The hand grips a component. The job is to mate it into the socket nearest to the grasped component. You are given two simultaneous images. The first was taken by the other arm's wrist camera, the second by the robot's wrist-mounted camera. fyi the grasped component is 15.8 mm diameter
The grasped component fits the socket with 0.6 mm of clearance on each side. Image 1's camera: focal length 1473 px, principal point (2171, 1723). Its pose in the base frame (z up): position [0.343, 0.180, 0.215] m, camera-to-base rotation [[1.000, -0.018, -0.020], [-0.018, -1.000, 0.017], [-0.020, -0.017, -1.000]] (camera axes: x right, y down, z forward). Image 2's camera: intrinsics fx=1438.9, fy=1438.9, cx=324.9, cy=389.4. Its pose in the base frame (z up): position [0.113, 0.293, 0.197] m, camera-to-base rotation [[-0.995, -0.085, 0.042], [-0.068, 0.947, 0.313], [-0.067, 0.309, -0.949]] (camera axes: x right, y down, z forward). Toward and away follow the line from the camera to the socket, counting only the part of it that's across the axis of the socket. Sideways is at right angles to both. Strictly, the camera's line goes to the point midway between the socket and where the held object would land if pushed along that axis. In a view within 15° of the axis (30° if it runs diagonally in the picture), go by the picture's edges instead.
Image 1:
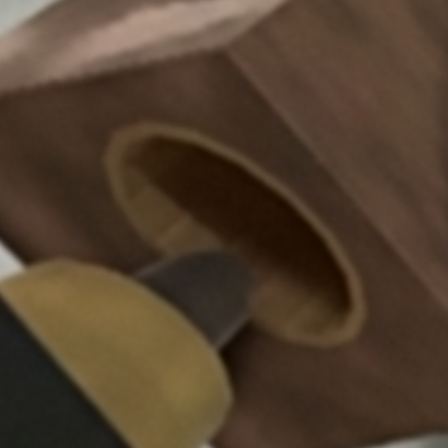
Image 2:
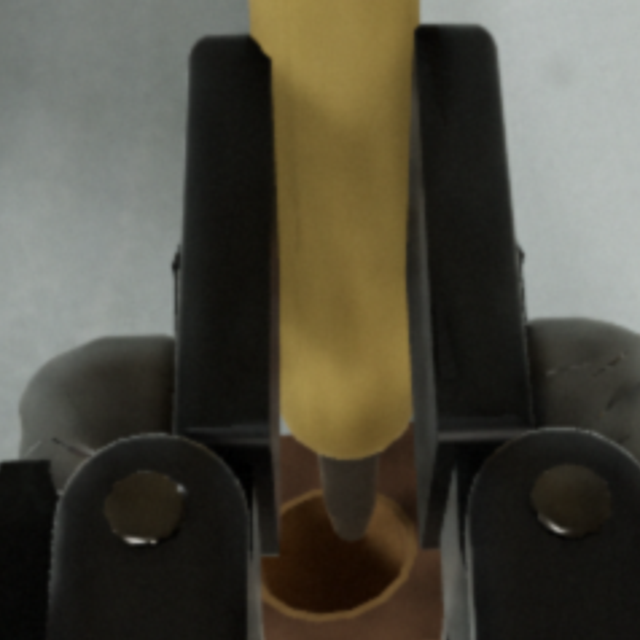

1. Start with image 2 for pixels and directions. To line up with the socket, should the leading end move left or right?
left
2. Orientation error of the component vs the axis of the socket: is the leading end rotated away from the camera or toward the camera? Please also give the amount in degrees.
away, 2 degrees
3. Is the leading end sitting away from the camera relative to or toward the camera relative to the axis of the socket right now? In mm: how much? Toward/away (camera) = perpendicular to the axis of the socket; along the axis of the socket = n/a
away, 1.3 mm
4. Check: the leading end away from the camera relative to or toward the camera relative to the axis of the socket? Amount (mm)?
away, 1.3 mm
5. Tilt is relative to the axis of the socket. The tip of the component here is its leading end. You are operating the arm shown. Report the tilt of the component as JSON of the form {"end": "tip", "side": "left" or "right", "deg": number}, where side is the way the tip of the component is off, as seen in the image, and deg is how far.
{"end": "tip", "side": "left", "deg": 8}
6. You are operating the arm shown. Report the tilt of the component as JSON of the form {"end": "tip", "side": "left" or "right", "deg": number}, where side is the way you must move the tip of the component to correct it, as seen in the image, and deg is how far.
{"end": "tip", "side": "right", "deg": 8}
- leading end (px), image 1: (235, 268)
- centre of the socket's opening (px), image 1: (240, 239)
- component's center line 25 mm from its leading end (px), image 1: (109, 362)
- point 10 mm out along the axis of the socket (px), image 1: (203, 272)
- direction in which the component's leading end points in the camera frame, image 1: [-0.07, -0.88, 0.47]
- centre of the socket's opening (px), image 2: (332, 551)
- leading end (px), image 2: (351, 529)
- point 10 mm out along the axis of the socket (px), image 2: (316, 492)
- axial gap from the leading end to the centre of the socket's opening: 1.2 mm
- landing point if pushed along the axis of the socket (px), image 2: (353, 536)
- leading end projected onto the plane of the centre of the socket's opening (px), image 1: (239, 265)
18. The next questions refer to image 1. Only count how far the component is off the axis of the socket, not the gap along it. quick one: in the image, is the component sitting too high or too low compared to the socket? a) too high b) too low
b
